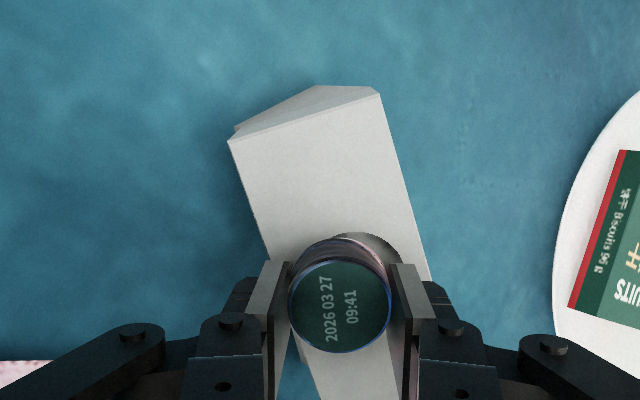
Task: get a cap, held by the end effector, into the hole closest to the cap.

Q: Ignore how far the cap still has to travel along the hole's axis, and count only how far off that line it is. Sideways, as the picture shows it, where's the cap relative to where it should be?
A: Too far left

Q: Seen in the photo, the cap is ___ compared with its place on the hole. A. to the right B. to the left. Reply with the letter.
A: B

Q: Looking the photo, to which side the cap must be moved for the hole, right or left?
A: Right
